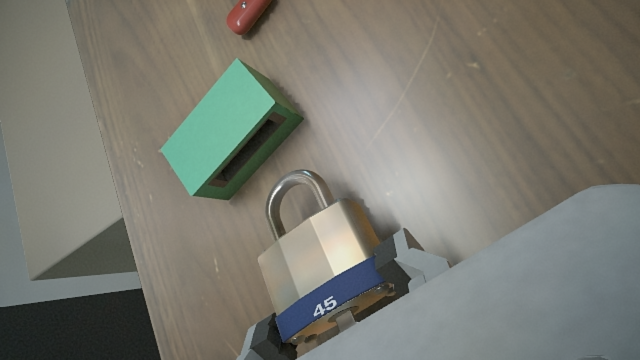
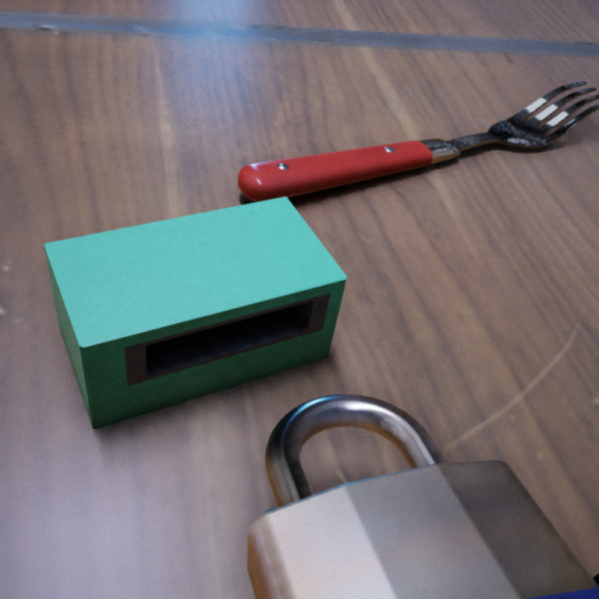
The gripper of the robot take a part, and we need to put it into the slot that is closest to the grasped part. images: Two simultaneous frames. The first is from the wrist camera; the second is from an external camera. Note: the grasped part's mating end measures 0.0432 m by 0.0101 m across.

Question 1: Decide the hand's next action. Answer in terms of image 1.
Tilt the part's back end 13 degrees right and 8 degrees farther from the camera, pivoting on its leading end. Shift the part 7.0 mm left and 8.8 mm farther from the camera. Then push it straight in.
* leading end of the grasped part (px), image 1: x=284, y=176
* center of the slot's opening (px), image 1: x=247, y=151
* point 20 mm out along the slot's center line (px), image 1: x=267, y=177
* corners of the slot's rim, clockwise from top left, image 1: x=268, y=118, x=280, y=124, x=227, y=181, x=214, y=179
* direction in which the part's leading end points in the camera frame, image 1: [-0.38, -0.78, 0.50]
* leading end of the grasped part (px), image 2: x=324, y=401
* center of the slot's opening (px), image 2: x=232, y=337
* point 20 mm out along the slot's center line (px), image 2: x=265, y=397
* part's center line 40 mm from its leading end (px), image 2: x=398, y=549
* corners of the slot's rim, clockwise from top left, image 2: x=145, y=345, x=313, y=300, x=307, y=330, x=147, y=377
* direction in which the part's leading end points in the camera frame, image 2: [-0.30, -0.54, 0.78]
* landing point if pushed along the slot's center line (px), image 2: x=268, y=312
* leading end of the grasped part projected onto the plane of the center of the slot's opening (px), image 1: x=252, y=136
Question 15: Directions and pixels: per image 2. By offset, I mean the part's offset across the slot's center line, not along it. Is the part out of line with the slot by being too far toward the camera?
Yes
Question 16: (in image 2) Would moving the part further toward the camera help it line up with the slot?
No
